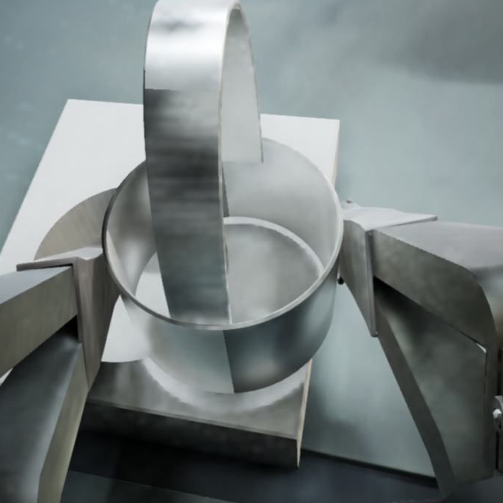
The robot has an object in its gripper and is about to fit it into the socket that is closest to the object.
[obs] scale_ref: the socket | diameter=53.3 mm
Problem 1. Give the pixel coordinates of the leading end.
[231, 295]
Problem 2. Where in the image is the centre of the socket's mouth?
[128, 265]
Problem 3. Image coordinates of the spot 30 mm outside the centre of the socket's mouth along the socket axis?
[99, 200]
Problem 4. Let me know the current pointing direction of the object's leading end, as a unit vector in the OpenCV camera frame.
[0.10, 0.61, 0.79]
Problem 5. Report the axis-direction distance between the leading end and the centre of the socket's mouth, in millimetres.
3.5 mm
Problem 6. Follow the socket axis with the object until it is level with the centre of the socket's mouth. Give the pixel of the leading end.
[232, 301]
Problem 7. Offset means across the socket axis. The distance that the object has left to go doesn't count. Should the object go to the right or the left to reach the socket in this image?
The left
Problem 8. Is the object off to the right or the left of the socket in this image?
The right
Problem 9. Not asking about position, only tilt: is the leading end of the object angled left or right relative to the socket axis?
left
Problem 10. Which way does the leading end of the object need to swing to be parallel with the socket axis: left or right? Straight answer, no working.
right
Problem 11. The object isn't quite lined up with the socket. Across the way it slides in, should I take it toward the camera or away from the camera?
away
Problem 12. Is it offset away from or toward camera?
Toward
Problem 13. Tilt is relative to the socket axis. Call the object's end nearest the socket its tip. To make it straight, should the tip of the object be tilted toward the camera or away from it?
The tip should be tilted 2° away from the camera.
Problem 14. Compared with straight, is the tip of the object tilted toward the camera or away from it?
The tip is tilted 2° toward the camera.
